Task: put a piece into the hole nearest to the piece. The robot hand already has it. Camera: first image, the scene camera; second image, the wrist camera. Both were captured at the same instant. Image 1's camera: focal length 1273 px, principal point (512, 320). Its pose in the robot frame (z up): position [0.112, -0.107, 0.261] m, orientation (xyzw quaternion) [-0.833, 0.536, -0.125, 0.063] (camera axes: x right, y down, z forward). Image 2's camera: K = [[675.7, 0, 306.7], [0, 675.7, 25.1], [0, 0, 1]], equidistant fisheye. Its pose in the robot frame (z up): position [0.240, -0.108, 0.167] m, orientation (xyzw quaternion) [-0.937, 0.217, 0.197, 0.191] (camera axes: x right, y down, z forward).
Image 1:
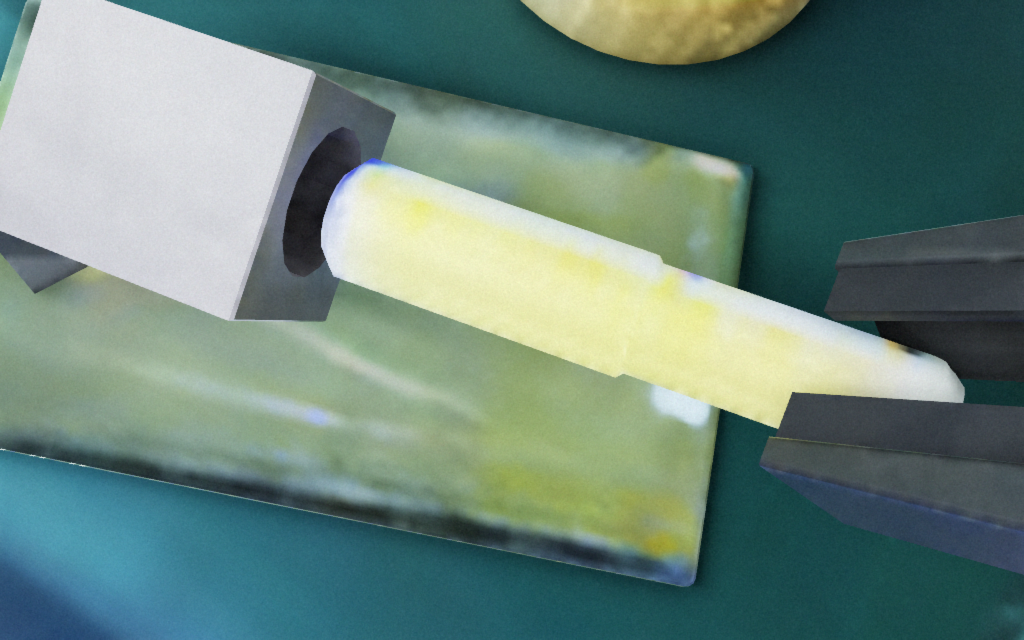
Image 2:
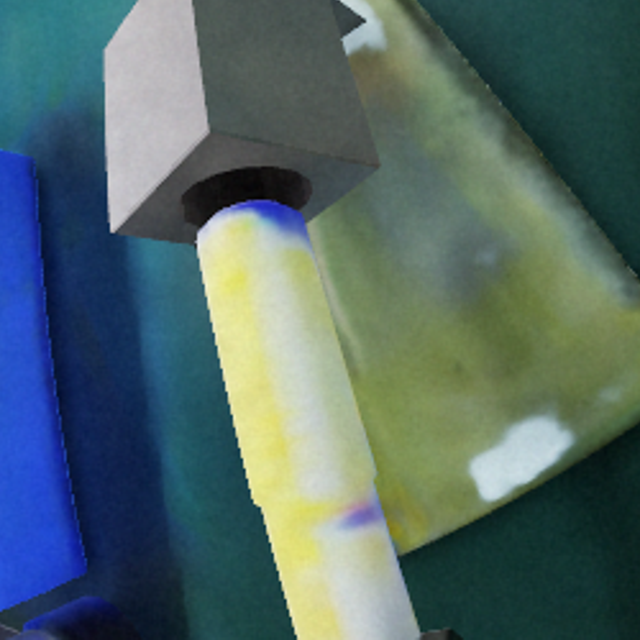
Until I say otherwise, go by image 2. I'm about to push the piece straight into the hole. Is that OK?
Not yet. Swing the piece's tail end 3° to the left, pivoting on its leading end. Then guide it straight in.
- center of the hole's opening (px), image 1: (323, 203)
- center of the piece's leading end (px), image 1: (340, 212)
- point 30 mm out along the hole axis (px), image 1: (484, 261)
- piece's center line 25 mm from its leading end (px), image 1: (477, 260)
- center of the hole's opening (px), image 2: (245, 201)
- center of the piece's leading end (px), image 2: (247, 218)
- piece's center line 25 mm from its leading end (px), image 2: (276, 339)
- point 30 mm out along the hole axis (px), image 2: (272, 347)
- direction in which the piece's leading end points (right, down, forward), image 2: [-0.25, -0.74, 0.63]
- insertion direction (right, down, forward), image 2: [-0.20, -0.73, 0.65]
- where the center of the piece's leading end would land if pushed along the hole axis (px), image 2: (244, 202)
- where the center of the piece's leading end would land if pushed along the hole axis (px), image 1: (323, 205)
